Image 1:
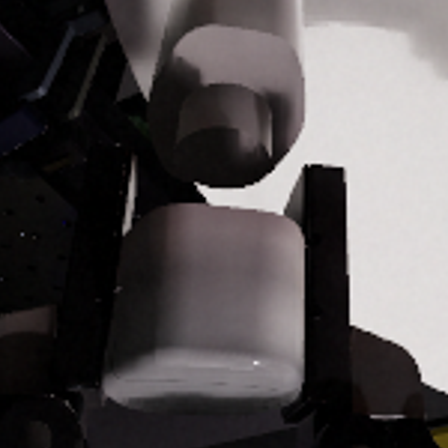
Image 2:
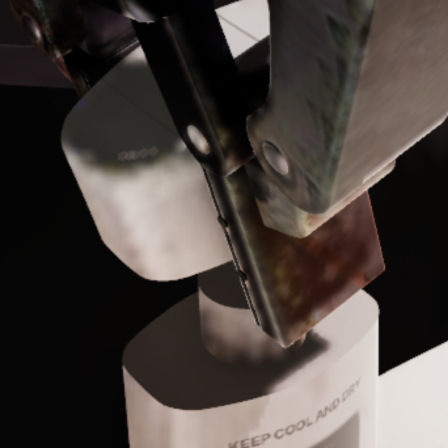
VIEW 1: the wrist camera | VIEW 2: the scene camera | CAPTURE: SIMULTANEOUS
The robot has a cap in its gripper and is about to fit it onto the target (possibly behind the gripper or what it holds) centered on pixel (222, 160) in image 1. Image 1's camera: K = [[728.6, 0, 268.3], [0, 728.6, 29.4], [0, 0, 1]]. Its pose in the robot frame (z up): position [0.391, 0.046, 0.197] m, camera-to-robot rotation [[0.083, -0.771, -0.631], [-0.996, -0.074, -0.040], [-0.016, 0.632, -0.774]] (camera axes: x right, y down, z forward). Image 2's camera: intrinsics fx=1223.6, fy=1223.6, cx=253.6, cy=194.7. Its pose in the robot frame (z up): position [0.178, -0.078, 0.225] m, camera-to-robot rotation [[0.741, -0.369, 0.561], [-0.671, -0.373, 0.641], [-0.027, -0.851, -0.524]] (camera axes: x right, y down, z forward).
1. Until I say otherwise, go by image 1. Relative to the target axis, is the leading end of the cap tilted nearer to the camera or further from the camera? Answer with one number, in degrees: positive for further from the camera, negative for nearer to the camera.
-15
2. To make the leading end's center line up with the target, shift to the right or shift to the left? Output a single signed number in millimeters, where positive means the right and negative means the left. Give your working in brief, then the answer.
Leading end at (211, 255), target at (222, 160)
Gap along the axis ≈ 19.0 mm
Pushed straight on, it lands at (219, 166)
Its miss has a component of 2.5 px to the left
Scale that way ≈ 5.36 px/mm
Offset = 2.5 / 5.36 = 0.5 mm
Answer: 0.5
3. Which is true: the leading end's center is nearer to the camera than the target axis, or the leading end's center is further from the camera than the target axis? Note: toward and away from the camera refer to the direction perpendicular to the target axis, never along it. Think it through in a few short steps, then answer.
Image 1: leading end at (211, 255), target at (222, 160)
Image 2: leading end at (237, 180), target at (251, 276)
Let g be the gap along the axis, d the offset away from image 1's camera, and s the offset to the right in image 1
s ≈ -0.5 mm
In image 1 it looks 15.7 mm out along the axis: 0.76 g + 0.65 d = 15.7
In image 2 it looks 15.0 mm out along the axis: 0.82 g - 0.37 d - 0.44 s = 15.0
Solving: g = 18.9 mm, d = 2.0 mm
Answer: further
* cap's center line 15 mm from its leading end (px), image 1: (203, 351)
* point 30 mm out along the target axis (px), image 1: (209, 310)
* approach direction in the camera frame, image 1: [0.02, -0.63, 0.77]
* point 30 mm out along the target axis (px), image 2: (246, 115)
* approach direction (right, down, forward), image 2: [0.03, 0.85, 0.52]
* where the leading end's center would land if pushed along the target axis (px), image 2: (241, 279)
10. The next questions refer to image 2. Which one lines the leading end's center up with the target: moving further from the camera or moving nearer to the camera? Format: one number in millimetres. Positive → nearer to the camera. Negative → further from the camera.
-0.8
